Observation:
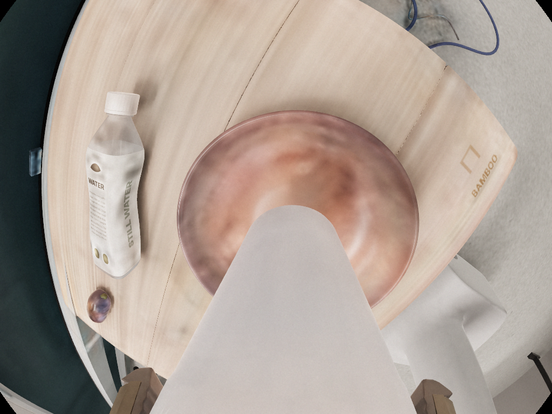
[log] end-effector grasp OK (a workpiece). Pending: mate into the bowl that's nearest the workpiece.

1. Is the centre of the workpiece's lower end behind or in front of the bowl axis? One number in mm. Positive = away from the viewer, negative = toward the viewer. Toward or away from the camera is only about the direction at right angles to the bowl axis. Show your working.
Leading end at (292, 242), bowl at (294, 248)
Gap along the axis ≈ 20.0 mm
Pushed straight in, it lands at (293, 229)
Its miss has a component of 18.9 px toward the viewer
Scale that way ≈ 1.12 px/mm
Offset = 18.9 / 1.12 = 16.9 mm
So: -16.9
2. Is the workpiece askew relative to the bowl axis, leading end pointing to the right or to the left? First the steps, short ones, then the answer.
Leading end at (292, 242)
50 mm back along its center line: (291, 303)
If it were straight, that would be at (285, 290)
The difference has a component of 7.8 px to the right
At about 1.95 px/mm, that's 7.8 / 1.95 = 4.0 mm
Its back end leans asin(4.0 / 50) = 5° that way, so its leading end points to the left
So: Left
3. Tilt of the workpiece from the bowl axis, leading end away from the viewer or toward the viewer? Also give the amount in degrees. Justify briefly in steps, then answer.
Leading end at (292, 242)
50 mm back along its center line: (291, 303)
If it were straight, that would be at (285, 290)
The difference has a component of 13.4 px away from the viewer
At about 1.38 px/mm, that's 13.4 / 1.38 = 9.7 mm
Its back end leans asin(9.7 / 50) = 11° that way, so its leading end points toward the viewer
So: Toward, 11 degrees
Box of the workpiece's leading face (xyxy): [248, 204, 336, 271]
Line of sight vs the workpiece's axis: 41 degrees
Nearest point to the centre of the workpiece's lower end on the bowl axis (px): (293, 262)
